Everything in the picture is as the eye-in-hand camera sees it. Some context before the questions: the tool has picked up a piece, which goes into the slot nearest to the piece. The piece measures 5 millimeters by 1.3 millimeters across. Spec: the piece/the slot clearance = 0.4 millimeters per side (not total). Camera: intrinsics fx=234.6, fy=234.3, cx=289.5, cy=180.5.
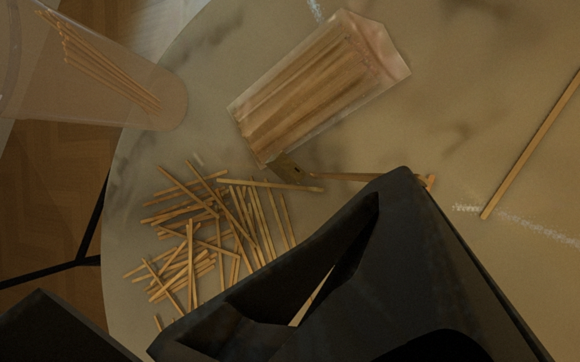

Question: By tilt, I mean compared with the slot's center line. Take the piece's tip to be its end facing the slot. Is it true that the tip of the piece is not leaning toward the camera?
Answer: Yes
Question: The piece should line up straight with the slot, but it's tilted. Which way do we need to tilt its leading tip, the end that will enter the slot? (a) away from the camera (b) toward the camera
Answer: b
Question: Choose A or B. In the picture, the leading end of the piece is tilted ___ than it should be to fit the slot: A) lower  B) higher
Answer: B
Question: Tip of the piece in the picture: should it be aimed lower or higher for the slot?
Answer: lower
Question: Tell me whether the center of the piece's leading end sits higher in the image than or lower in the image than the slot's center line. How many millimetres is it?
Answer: lower, 6 mm
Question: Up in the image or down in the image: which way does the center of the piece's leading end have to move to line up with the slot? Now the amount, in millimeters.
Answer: up, 6 mm
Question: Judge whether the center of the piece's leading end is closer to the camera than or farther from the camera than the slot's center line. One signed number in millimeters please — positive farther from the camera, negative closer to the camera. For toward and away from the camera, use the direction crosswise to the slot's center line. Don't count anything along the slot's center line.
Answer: 9
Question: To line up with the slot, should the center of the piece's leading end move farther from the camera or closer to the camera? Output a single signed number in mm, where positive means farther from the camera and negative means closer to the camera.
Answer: -9
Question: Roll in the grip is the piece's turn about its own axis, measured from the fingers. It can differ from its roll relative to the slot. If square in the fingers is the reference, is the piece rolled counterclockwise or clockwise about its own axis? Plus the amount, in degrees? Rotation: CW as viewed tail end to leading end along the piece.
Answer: Unclear from this view: probably between 13.0° clockwise and 32.0° counterclockwise. I'd look again from closer, or from another side.
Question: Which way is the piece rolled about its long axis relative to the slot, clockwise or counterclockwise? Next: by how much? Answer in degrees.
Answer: Hard to tell from this view: somewhere between 21.0° clockwise and 24.0° counterclockwise. I'd look again from closer, or from another side.
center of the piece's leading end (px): (311, 174)
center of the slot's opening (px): (297, 170)
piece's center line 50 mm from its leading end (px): (331, 175)
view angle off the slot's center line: 23.4°
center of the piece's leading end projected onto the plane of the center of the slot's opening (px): (306, 175)
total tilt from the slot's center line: 12.8°
